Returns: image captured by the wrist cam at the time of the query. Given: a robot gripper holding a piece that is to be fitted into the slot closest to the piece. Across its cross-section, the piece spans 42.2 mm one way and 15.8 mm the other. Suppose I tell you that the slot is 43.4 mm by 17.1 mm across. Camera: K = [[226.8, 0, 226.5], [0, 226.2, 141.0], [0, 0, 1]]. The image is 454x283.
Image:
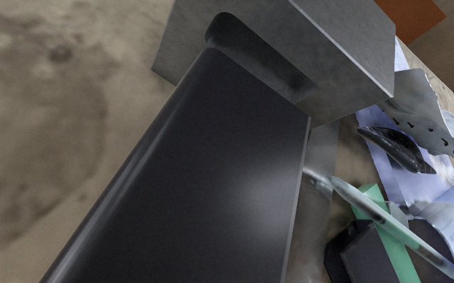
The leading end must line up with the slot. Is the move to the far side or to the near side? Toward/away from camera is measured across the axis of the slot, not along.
Near side
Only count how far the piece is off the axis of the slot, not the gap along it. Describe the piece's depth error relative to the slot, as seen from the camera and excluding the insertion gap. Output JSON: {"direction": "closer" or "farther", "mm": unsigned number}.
{"direction": "farther", "mm": 3.6}
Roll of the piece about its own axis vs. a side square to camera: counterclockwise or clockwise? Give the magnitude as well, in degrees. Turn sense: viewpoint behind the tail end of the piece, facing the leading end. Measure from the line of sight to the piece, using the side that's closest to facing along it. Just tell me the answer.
Clockwise, 17°
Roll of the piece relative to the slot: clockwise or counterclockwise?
Counterclockwise
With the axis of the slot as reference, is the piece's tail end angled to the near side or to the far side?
Near side
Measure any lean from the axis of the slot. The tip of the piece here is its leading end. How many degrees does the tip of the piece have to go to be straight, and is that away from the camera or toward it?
7°, toward the camera
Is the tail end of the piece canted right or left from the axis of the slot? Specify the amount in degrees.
Right, 1°
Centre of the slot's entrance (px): (260, 64)
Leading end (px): (249, 95)
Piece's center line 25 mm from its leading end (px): (225, 152)
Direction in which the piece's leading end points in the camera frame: [0.32, -0.77, 0.56]
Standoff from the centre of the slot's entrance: 11.8 mm
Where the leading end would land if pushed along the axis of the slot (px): (258, 72)
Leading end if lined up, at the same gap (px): (250, 88)
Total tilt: 7°
